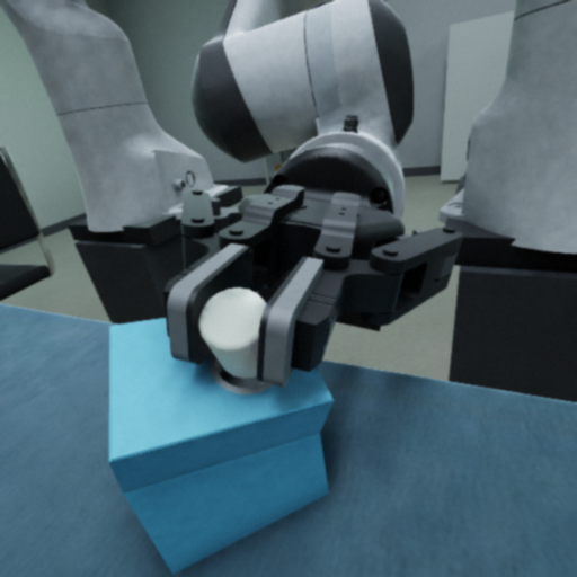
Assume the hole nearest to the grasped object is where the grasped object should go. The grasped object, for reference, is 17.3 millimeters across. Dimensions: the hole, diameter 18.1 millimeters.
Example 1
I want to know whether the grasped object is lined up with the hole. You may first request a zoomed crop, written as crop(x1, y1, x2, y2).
crop(160, 260, 310, 410)
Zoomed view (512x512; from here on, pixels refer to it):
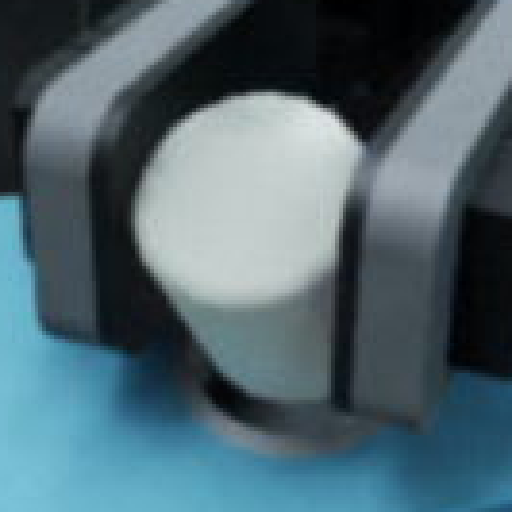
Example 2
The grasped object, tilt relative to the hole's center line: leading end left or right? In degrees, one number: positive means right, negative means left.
+13
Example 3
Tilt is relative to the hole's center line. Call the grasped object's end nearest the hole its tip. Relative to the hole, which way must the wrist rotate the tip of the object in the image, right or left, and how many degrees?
Left, 13 degrees
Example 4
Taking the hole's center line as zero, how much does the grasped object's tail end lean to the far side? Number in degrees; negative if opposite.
-17
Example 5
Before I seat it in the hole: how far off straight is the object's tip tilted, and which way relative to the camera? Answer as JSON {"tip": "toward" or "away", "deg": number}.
{"tip": "away", "deg": 17}
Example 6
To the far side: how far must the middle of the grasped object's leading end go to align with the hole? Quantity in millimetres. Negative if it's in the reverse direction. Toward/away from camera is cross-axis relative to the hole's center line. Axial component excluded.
-0.3
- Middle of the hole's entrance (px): (294, 346)
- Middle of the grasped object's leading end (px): (302, 307)
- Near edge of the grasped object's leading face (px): (298, 407)
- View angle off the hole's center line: 37°
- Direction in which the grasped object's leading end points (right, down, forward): [0.08, 0.54, 0.84]
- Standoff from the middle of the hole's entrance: 5.1 mm
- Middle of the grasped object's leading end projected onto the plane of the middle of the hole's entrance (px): (298, 343)
